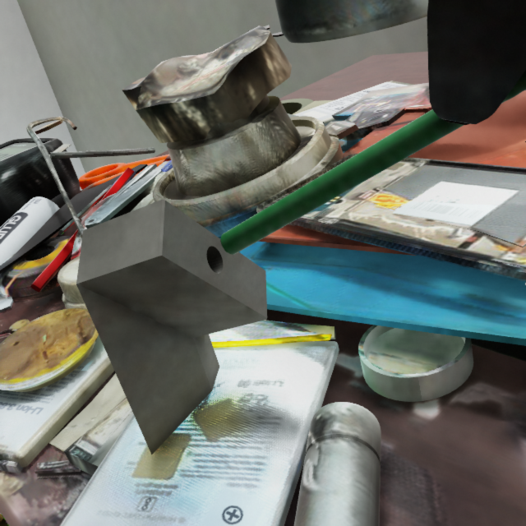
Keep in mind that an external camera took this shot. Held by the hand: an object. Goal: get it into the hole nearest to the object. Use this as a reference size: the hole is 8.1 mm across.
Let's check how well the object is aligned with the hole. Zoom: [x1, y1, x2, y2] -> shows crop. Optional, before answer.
[150, 180, 350, 380]
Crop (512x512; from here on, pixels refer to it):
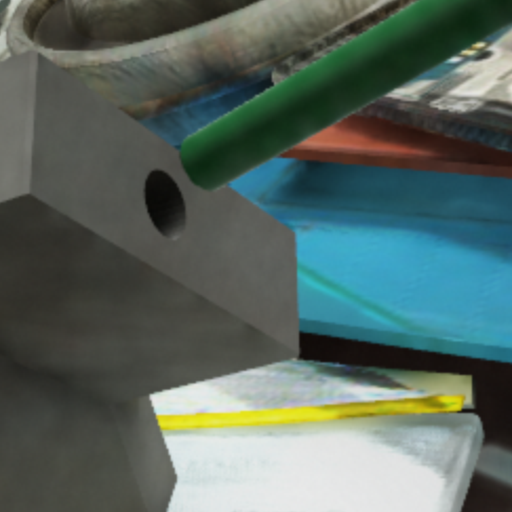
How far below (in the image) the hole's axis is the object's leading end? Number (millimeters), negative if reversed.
-2.9
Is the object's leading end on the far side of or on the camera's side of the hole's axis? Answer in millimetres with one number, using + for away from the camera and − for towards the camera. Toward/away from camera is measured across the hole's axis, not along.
-6.9
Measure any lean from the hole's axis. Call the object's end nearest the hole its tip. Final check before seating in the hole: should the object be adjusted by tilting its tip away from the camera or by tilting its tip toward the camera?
It should be adjusted by tilting its tip 3° toward the camera.
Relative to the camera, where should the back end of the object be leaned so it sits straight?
Away from the camera
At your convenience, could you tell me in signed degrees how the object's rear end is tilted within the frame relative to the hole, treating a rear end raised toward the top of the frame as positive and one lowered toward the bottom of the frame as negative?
+10°
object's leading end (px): (197, 166)
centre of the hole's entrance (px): (165, 204)
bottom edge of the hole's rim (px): (176, 238)
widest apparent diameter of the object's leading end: 60 px
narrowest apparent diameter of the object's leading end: 32 px
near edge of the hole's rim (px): (147, 210)
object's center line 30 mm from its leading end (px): (425, 33)
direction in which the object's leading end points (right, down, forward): [-0.76, 0.41, 0.50]
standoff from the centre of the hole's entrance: 9.4 mm
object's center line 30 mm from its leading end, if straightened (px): (452, 82)
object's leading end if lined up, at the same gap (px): (235, 182)
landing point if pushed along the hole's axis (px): (126, 189)
